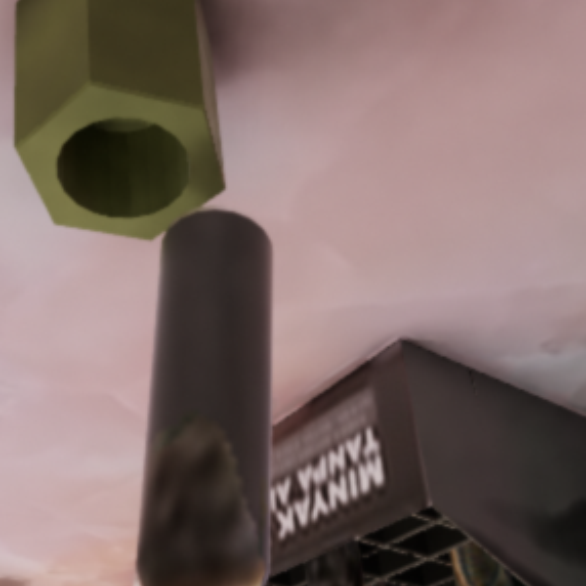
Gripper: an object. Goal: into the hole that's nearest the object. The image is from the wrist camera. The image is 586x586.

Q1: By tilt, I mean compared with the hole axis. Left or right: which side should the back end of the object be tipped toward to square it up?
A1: Right

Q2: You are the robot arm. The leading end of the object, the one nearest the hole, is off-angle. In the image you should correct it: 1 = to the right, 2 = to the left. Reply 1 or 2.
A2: 2

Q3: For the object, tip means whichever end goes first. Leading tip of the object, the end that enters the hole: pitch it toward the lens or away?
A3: Toward the lens

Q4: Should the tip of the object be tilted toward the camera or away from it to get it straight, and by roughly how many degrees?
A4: Toward the camera, 2°

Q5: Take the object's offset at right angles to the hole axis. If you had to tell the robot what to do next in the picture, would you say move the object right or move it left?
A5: I'd say move it left.

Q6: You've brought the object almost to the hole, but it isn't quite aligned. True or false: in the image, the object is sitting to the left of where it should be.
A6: False

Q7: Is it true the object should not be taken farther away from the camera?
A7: No

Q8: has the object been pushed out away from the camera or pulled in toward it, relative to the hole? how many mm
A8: pulled in toward the camera, 1.1 mm
